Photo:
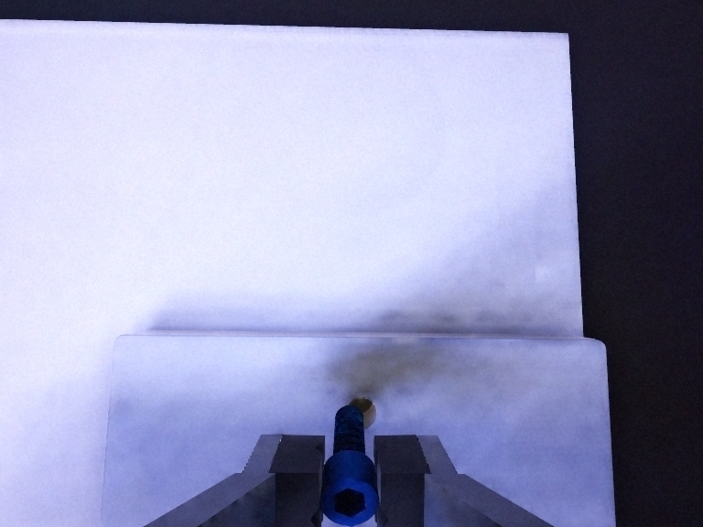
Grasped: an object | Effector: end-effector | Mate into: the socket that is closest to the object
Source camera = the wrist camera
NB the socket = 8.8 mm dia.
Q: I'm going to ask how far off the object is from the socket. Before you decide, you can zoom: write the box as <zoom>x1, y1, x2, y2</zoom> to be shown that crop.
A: <zoom>280, 370, 430, 520</zoom>
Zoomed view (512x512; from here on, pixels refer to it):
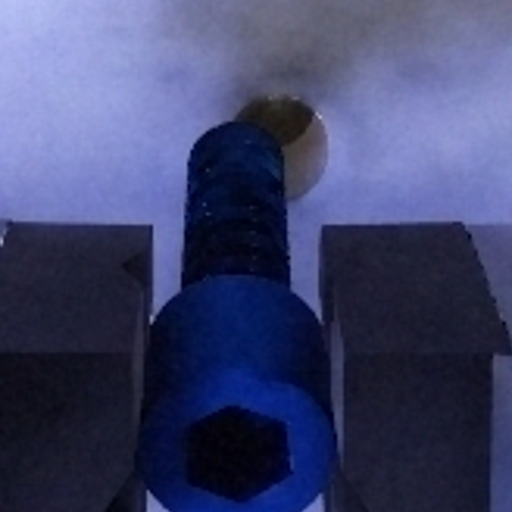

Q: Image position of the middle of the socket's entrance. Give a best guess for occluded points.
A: [276, 148]

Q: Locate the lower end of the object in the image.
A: [235, 159]

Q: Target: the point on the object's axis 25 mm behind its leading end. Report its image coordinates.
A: [236, 413]

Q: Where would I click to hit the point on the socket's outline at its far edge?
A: [281, 201]

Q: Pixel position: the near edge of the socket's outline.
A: [272, 95]

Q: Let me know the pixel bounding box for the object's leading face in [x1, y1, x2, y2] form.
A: [187, 116, 283, 201]

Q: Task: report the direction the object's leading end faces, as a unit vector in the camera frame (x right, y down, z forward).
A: [-0.01, -0.22, 0.98]

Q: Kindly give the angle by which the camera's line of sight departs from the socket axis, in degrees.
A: 18 degrees

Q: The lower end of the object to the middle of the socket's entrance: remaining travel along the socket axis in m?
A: 0.0035 m

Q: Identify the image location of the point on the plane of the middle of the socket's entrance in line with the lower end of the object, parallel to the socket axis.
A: [235, 145]

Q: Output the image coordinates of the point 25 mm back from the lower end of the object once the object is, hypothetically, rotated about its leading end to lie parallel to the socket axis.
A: [239, 295]

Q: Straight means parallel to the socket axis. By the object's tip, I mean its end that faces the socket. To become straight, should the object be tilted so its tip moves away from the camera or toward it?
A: It should be tilted so its tip moves away from the camera.

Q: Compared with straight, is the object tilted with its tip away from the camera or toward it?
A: It's tilted with its tip toward the camera.

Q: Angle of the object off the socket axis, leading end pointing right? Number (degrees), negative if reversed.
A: 2

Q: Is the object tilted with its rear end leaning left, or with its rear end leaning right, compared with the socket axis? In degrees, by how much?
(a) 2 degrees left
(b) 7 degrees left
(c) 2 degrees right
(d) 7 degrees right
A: a

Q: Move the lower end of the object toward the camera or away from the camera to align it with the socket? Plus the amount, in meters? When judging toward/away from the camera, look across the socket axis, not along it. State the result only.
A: Away, 0.0006 m
